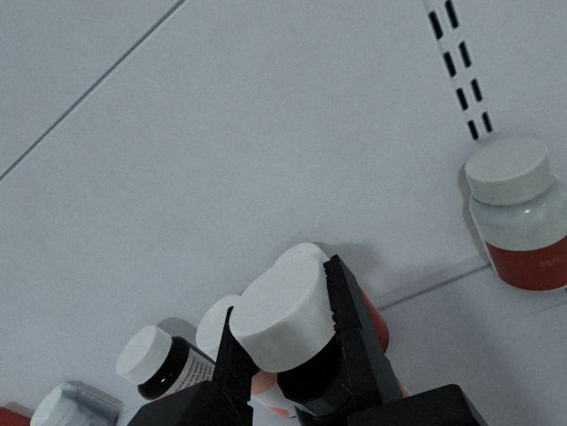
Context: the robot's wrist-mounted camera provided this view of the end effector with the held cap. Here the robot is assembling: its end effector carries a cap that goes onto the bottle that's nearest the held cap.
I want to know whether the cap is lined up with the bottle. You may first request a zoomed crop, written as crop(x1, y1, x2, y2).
crop(210, 136, 500, 426)
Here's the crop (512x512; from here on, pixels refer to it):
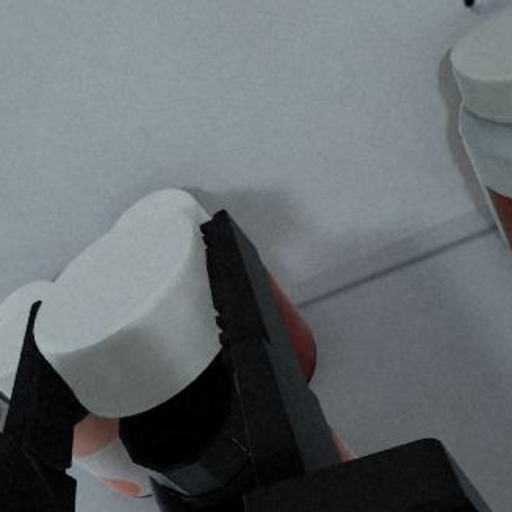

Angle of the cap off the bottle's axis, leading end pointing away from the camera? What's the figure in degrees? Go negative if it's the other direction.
-10.2

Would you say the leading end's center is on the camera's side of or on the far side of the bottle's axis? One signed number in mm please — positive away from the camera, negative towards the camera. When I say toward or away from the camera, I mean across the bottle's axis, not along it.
-16

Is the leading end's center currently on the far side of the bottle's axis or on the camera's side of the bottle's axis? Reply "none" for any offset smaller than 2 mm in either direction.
Camera's side
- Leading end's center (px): [154, 329]
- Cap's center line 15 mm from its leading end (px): [120, 285]
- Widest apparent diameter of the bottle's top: 145 px
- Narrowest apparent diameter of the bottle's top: 108 px
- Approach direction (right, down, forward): [0.56, 0.70, 0.45]
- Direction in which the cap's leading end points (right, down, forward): [0.56, 0.79, 0.25]
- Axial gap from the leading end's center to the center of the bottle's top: 38 mm
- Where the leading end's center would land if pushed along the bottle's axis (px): [228, 401]
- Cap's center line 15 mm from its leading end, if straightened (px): [119, 295]
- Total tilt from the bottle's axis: 12.4°
